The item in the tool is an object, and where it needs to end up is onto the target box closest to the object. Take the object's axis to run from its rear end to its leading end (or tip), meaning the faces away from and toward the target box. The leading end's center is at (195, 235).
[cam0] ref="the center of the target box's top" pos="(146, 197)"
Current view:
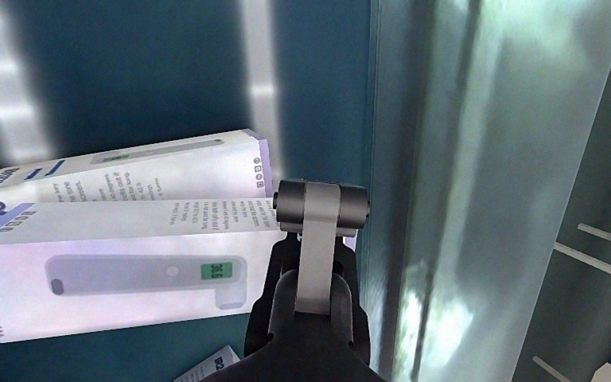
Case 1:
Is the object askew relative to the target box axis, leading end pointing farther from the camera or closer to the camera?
farther

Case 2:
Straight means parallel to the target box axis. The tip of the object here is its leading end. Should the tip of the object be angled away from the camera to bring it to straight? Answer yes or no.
no

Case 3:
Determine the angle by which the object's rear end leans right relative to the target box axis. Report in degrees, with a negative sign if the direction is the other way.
-10

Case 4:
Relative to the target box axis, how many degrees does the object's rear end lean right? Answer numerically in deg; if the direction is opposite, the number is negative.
-10

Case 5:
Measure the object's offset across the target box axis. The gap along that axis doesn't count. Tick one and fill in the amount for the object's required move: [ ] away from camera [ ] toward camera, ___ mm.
Toward camera, 19 mm

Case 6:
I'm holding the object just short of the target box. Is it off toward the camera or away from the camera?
It's off away from the camera.

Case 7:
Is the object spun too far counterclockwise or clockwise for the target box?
Clockwise

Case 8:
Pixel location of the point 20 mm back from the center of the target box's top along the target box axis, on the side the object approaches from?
(146, 209)

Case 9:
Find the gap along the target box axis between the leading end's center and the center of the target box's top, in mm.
28
